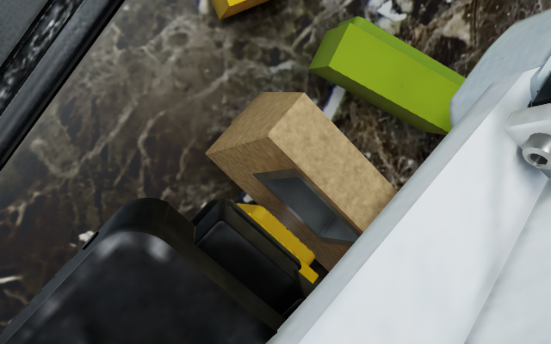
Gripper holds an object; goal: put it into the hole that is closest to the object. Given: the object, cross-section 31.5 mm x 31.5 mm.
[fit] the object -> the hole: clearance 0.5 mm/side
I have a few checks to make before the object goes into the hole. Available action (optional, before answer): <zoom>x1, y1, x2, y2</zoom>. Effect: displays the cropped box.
<zoom>200, 90, 410, 300</zoom>
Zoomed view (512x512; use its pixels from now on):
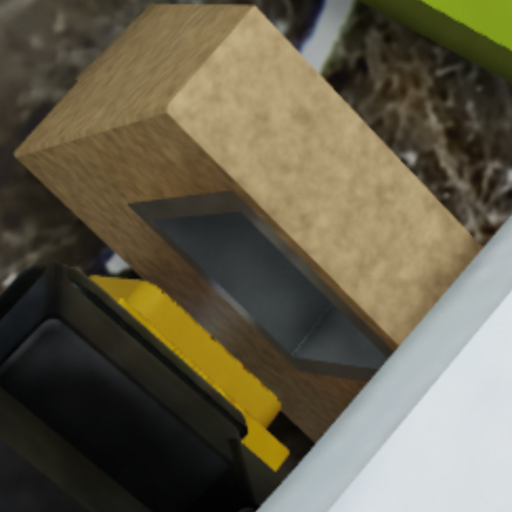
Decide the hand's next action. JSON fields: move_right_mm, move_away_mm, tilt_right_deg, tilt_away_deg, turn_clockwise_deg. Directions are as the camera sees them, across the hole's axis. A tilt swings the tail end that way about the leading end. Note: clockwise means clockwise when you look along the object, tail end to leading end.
{"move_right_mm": 5.4, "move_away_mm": 4.4, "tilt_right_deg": -1, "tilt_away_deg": -1, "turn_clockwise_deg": -1}
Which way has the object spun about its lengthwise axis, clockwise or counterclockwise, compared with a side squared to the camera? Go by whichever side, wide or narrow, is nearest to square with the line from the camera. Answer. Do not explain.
clockwise
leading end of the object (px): [183, 338]
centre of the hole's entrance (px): [269, 291]
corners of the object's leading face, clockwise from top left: [85, 273], [152, 279], [291, 409], [209, 387]
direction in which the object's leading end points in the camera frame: [0.61, -0.74, 0.28]
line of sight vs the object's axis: 79°
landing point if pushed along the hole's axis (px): [245, 261]
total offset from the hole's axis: 7.0 mm
